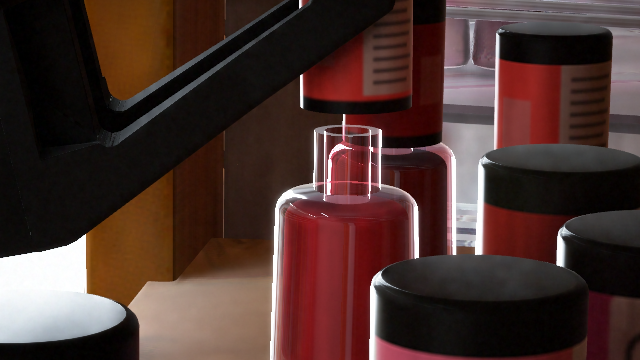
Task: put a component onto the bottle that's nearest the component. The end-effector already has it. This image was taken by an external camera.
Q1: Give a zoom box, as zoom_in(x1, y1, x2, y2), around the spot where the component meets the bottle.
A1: zoom_in(310, 30, 460, 180)
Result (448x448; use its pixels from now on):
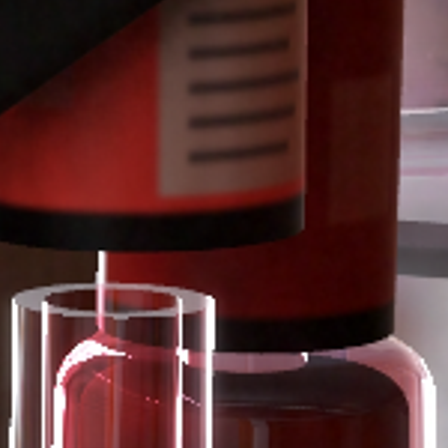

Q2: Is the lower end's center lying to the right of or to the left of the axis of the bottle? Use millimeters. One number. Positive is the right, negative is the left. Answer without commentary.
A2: 1.6

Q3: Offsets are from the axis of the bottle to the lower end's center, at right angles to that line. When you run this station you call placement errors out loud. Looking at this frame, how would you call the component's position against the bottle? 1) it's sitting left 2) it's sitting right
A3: 2

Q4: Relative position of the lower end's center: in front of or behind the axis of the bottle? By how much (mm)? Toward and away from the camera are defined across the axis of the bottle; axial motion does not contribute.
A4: 3.4 mm behind

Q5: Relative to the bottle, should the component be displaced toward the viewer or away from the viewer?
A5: Toward the viewer

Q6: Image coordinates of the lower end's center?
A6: (138, 226)

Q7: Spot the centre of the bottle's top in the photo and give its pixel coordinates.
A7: (113, 300)

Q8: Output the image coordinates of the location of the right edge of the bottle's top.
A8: (214, 301)

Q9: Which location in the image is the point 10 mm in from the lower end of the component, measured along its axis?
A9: (137, 73)

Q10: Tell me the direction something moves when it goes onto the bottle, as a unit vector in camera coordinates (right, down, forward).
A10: [-0.01, 0.98, 0.20]

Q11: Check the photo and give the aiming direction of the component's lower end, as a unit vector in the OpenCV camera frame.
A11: [0.01, 0.98, 0.19]

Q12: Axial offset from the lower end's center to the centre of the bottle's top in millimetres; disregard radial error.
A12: 4.3 mm

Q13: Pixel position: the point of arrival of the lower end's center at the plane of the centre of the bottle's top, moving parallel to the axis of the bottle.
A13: (137, 291)

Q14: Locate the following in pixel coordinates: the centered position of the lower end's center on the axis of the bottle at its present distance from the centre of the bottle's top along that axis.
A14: (114, 234)
